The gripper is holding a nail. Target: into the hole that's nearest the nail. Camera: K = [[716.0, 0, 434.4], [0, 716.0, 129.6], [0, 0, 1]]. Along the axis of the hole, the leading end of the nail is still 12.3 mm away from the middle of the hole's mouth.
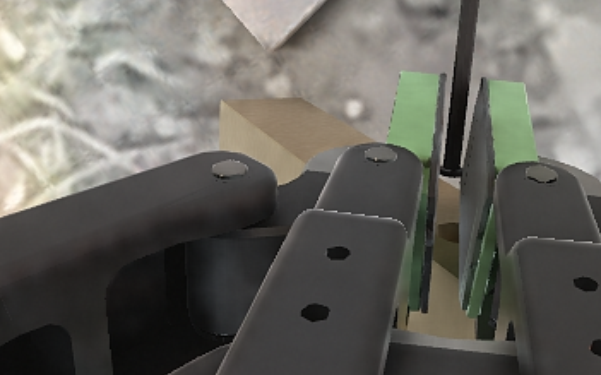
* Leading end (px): [450, 174]
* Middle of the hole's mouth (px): [459, 232]
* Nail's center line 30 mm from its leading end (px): [467, 22]
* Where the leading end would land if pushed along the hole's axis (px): [444, 231]

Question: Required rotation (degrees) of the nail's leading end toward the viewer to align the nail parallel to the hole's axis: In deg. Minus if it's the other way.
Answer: -2

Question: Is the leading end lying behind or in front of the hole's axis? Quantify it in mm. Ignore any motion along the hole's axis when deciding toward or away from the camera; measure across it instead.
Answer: In front, 0.3 mm
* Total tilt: 2°
